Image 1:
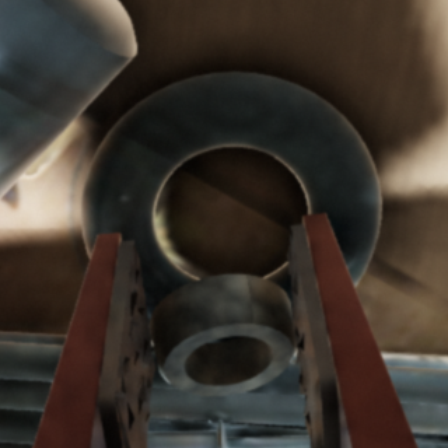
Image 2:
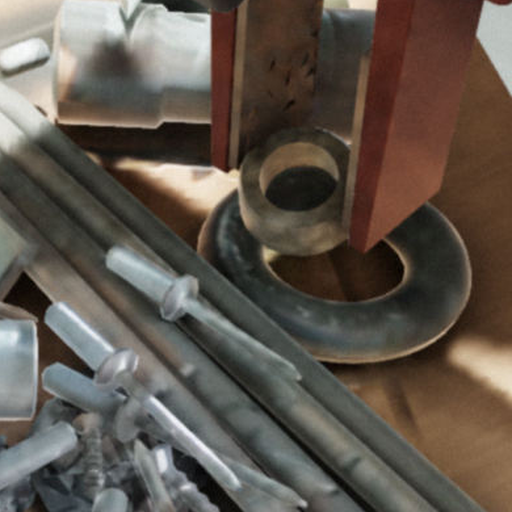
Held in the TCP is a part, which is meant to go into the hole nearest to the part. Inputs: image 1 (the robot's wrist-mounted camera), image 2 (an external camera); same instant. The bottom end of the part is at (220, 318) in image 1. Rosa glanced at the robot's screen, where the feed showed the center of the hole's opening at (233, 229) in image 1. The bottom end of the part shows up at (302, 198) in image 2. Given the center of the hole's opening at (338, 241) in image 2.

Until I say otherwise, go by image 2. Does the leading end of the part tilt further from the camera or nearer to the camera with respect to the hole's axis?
further

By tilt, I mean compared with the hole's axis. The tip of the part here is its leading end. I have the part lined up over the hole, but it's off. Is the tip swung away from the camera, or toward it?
Away from the camera.

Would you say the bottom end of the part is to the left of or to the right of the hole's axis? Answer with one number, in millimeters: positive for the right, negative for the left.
-7.7

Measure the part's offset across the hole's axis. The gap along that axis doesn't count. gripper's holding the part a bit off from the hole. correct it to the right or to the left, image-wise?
to the right

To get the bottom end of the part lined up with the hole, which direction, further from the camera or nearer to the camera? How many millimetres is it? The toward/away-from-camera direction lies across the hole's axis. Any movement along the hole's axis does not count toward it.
6.0 mm further

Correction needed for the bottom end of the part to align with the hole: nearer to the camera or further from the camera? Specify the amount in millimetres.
6.0 mm further

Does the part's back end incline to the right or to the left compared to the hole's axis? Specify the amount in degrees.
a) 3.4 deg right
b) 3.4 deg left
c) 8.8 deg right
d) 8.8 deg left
d

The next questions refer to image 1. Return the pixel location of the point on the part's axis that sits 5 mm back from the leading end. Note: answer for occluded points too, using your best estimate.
(225, 344)

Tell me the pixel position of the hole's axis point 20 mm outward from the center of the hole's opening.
(239, 285)

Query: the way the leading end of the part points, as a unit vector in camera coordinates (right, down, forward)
[-0.15, -0.76, 0.63]

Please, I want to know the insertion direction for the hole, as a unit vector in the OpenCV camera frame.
[-0.03, -0.42, 0.90]

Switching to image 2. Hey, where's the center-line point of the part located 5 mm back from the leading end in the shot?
(300, 185)

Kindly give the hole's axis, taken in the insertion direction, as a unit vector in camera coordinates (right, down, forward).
[-0.12, 0.78, 0.62]

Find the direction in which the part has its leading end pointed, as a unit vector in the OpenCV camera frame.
[0.10, 0.48, 0.87]

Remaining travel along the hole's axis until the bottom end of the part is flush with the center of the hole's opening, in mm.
13.4 mm

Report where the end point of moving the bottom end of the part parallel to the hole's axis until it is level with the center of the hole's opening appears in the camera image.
(293, 254)

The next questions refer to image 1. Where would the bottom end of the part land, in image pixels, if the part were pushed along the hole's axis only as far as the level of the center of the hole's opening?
(217, 279)

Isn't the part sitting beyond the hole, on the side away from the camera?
Yes

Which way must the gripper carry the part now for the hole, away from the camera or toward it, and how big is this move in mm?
Toward the camera, 9.2 mm.
